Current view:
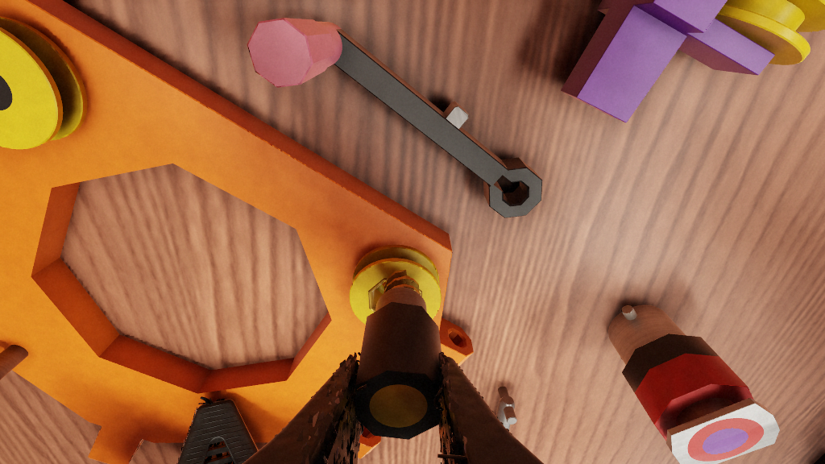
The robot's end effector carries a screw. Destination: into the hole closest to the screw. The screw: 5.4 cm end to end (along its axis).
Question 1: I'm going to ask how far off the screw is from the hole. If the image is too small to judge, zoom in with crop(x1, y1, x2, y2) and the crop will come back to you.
crop(340, 220, 530, 410)
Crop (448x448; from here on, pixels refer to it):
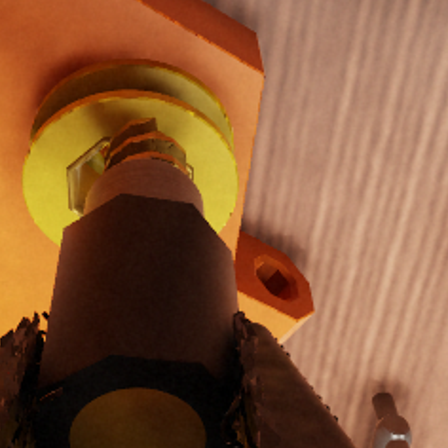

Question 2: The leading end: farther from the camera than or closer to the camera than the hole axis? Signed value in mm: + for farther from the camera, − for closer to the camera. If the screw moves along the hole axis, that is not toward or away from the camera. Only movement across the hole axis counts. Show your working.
Leading end at [146, 149], hole at [129, 190]
Gap along the axis ≈ 0.7 mm
Pushed straight in, it lands at [146, 146]
Its miss has a component of 43.8 px closer to the camera
Scale that way ≈ 5.19 px/mm
Offset = 43.8 / 5.19 = 8.4 mm
Final answer: -8.4

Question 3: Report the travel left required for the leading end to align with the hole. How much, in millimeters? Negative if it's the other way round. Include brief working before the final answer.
Leading end at [146, 149], hole at [129, 190]
Gap along the axis ≈ 0.7 mm
Pushed straight in, it lands at [146, 146]
Its miss has a component of 14.9 px right
Scale that way ≈ 6.5 px/mm
Offset = 14.9 / 6.5 = 2.3 mm
Final answer: 2.3

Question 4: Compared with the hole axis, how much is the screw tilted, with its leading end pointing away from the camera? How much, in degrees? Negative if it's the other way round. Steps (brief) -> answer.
If it were straight, the screw would be seen about 37° from end-on
It's seen about 31° from end-on
Its back end leans 37 - 31 = 6° closer to the camera, so its leading end points farther from the camera
Final answer: 6

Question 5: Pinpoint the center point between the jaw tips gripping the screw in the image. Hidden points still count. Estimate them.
[140, 371]

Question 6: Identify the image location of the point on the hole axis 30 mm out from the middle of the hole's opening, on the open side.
[123, 342]

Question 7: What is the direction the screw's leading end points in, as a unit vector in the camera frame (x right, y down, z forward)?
[-0.01, -0.39, 0.92]

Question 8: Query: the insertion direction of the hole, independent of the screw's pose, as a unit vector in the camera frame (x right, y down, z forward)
[-0.01, -0.48, 0.88]

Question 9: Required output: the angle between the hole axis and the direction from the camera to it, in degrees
39 degrees

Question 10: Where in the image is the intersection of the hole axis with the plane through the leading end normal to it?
[129, 193]

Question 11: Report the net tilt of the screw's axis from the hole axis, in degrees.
6 degrees
